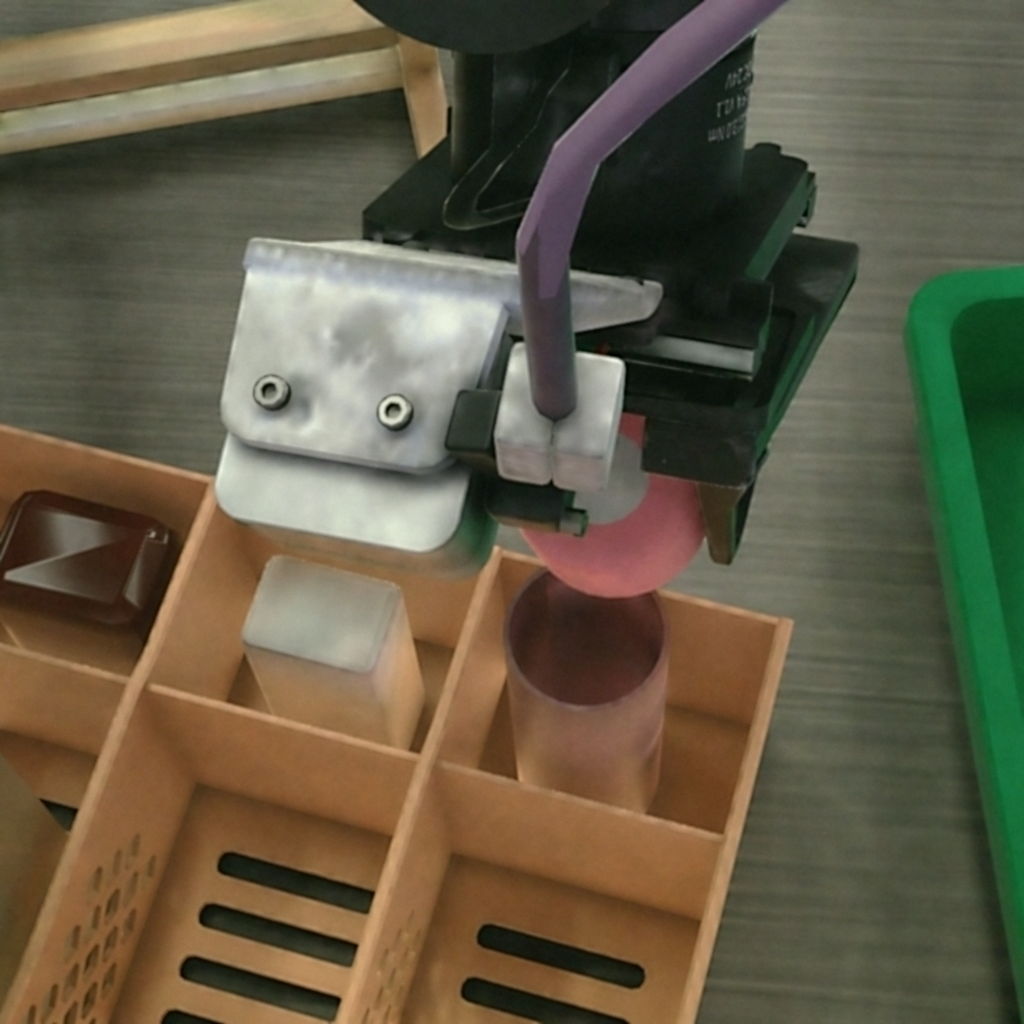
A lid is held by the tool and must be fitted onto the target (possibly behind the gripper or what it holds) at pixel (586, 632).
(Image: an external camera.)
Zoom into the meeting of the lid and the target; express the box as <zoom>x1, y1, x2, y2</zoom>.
<zoom>380, 300, 820, 740</zoom>
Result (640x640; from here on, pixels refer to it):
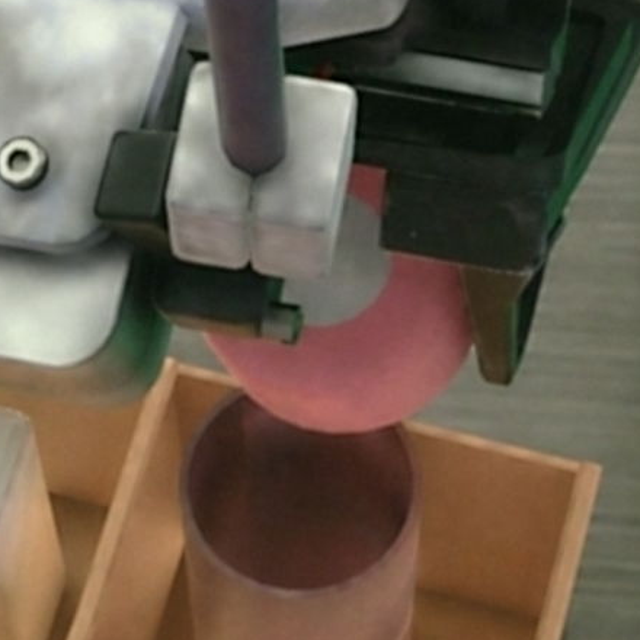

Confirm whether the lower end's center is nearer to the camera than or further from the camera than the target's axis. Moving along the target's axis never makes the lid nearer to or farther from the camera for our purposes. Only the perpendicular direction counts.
Further

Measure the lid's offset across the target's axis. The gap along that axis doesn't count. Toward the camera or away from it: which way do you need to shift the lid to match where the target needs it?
Toward

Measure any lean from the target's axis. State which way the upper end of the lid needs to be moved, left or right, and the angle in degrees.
Right, 9 degrees

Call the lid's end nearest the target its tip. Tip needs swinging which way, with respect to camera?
Toward the camera.

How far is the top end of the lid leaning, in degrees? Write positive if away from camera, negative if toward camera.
-10°
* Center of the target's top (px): (300, 483)
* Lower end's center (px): (346, 299)
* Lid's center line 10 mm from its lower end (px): (336, 283)
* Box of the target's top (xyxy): [177, 372, 423, 599]
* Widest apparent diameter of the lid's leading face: 272 px
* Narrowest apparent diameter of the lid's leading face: 257 px
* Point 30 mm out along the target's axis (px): (299, 414)
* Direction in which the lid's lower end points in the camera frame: [0.20, 0.26, 0.95]
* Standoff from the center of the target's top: 31.1 mm
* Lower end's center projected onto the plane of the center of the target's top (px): (344, 376)
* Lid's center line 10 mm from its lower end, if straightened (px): (346, 273)
